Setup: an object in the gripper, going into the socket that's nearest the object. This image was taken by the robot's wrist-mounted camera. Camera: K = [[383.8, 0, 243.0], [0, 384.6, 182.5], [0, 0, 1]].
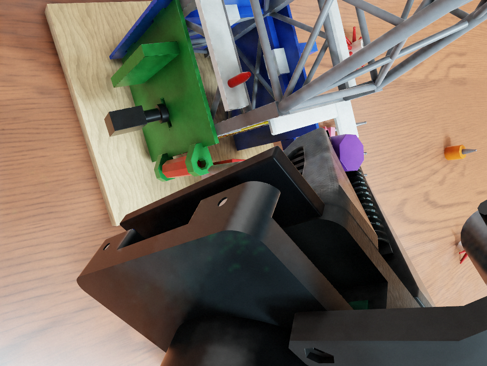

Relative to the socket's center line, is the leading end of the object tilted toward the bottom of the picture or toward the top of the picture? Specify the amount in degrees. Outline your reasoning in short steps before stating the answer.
Leading end at x=209, y=170
50 mm back along its center line: x=251, y=164
If it were straight, that would be at x=250, y=163
The difference has a component of 1.9 px toward the bottom of the picture
At about 1.77 px/mm, that's 1.9 / 1.77 = 1.1 mm
Its rear end leans asin(1.1 / 50) = 1° that way, so its leading end points toward the top of the picture
Answer: Up, 1°

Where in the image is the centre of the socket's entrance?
x=202, y=162

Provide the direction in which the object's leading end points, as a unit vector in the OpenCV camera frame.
[-0.56, 0.03, 0.83]

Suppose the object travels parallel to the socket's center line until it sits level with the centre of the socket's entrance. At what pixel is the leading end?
x=203, y=171

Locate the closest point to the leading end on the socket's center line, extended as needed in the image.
x=207, y=161

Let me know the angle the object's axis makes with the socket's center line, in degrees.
1°
